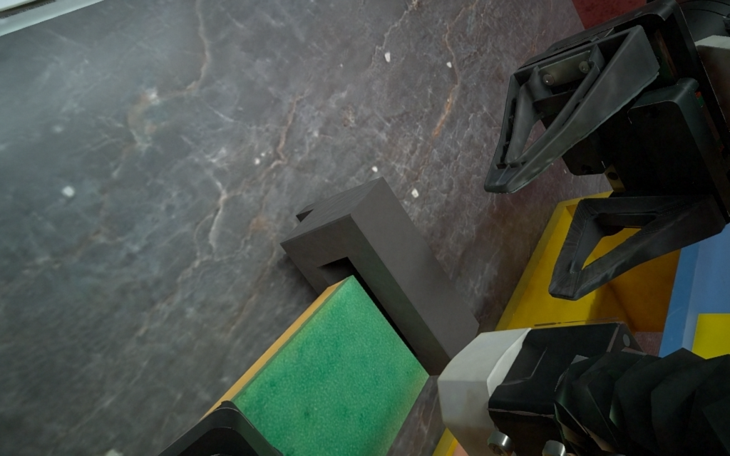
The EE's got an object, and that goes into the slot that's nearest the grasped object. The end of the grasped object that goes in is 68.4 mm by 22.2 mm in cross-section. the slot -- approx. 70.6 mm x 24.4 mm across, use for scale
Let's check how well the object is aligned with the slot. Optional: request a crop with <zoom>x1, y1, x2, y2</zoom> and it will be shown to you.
<zoom>210, 116, 550, 456</zoom>
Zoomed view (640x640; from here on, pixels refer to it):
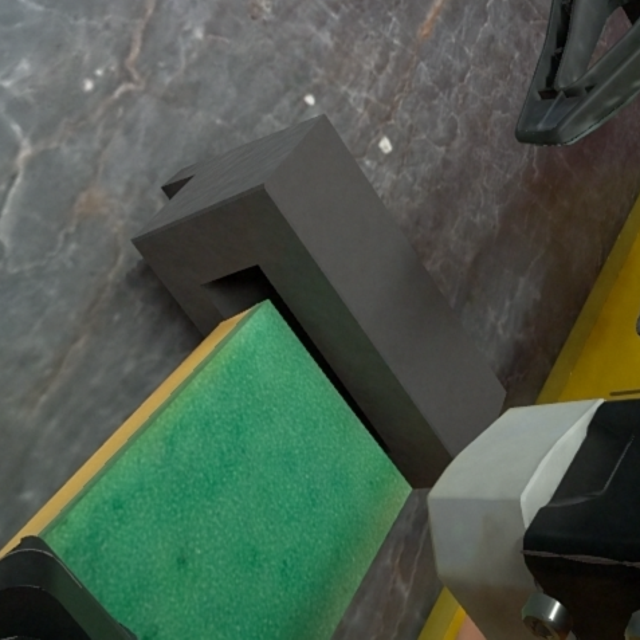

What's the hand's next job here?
Tilt the object's tail end 5.2° right, pivoting on its leading end. Twist it 7.0° clockwise, as seen from its tail end. Shift the object 9.7 mm left and 2.4 mm towards the camera. Then guide it straight in.
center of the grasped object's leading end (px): [316, 403]
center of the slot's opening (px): [296, 368]
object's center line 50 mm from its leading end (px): [216, 539]
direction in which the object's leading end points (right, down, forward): [0.50, -0.49, 0.71]
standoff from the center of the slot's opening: 4.7 mm
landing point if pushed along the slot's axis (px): [323, 391]
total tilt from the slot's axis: 5.3°
